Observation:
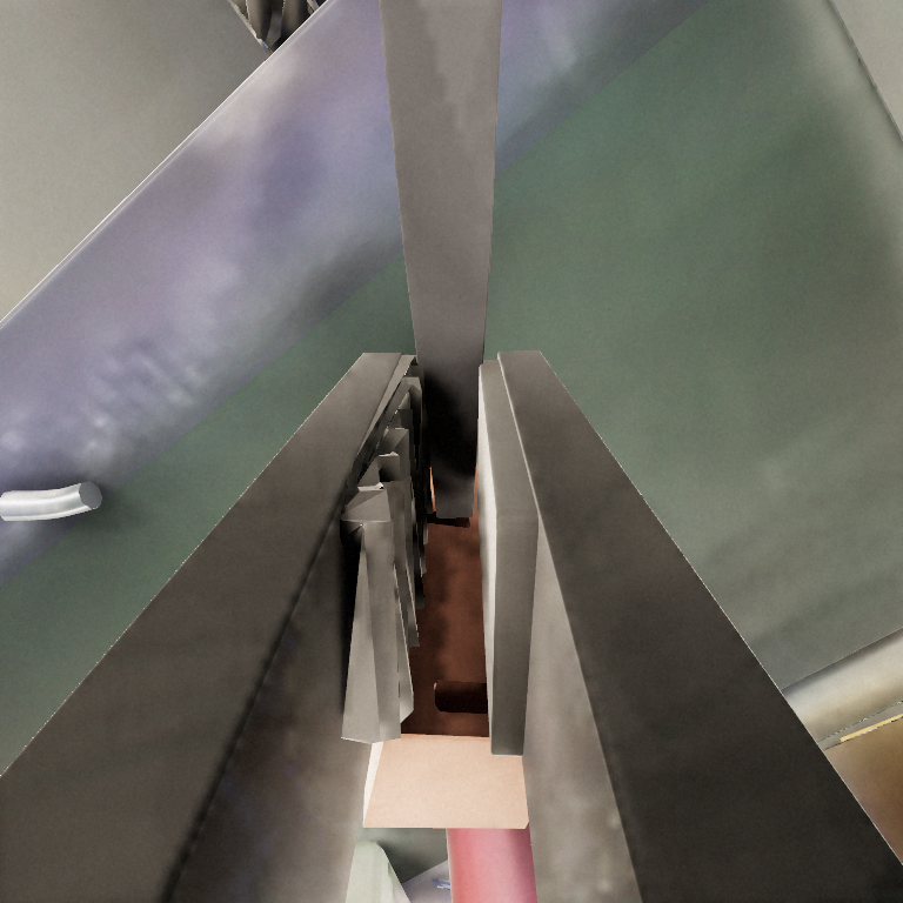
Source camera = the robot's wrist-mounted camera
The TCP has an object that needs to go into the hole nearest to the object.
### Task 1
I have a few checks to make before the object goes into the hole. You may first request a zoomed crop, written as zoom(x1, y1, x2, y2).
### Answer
zoom(380, 390, 550, 560)
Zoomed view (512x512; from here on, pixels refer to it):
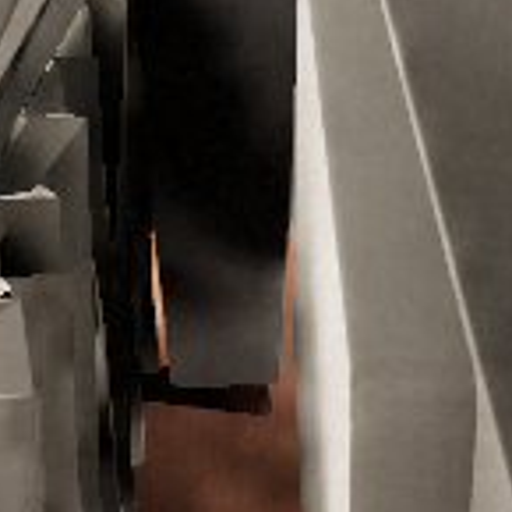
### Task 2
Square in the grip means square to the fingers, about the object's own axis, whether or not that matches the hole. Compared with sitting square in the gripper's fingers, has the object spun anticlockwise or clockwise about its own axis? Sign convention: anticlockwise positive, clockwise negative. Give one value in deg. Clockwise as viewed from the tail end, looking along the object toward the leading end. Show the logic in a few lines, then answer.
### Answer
Across its leading end, its midline runs from [169, 373] to [280, 371]
Square in the fingers, that would run from [169, 372] to [280, 372]
So it's rolled about 1° anticlockwise
So: 1
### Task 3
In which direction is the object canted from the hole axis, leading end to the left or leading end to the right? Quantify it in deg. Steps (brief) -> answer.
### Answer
Leading end at [225, 372]
20 mm back along its center line: [220, 125]
If it were straight, that would be at [298, 87]
The difference has a component of 65.2 px to the left
At about 17.46 px/mm, that's 65.2 / 17.46 = 3.7 mm
Its tail end leans asin(3.7 / 20) = 11° that way, so its leading end points to the right
So: Right, 11 degrees
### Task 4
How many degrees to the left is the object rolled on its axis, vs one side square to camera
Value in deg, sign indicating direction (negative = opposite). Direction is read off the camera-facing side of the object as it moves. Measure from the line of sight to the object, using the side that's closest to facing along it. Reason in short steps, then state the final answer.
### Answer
Across its leading end, its midline runs from [169, 373] to [280, 371]
Square to the camera, that would run from [169, 373] to [280, 371]
So it's rolled about 0°
So: 0
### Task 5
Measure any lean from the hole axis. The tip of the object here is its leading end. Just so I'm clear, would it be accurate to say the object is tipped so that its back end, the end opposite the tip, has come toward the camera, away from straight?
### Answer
Yes
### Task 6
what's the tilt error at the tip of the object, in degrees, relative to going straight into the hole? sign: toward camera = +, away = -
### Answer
-17°
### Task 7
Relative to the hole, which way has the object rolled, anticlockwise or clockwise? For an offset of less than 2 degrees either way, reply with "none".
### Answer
Clockwise
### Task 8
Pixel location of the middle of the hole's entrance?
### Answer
[196, 387]
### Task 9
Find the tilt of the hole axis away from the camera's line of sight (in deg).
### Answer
58 degrees
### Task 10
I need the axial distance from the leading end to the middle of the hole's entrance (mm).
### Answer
1.3 mm
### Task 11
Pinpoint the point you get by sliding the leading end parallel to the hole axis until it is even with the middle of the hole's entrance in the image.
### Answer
[220, 389]
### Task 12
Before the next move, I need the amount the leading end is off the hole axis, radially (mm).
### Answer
1.7 mm
